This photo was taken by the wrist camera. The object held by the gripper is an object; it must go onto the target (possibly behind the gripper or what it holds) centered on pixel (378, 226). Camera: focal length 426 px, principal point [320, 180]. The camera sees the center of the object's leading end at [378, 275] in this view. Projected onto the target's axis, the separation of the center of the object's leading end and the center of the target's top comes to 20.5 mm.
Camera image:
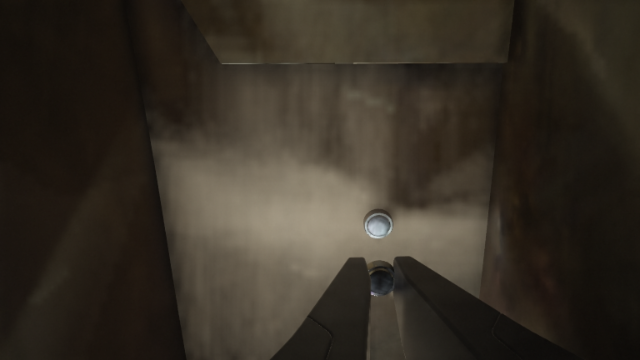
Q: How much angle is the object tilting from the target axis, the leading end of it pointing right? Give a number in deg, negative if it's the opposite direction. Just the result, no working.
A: -2

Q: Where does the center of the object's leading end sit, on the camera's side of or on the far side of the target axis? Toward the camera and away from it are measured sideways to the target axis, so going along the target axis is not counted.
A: Far side

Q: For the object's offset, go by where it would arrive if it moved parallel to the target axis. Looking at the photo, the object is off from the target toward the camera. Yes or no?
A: No

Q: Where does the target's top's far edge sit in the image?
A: [381, 239]

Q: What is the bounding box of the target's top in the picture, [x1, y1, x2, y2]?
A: [364, 213, 393, 239]

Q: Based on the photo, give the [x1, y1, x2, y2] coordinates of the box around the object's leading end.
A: [361, 259, 395, 290]

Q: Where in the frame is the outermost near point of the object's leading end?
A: [375, 259]

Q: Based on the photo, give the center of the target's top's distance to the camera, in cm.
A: 12.8 cm

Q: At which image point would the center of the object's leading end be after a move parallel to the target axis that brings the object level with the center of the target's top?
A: [371, 238]
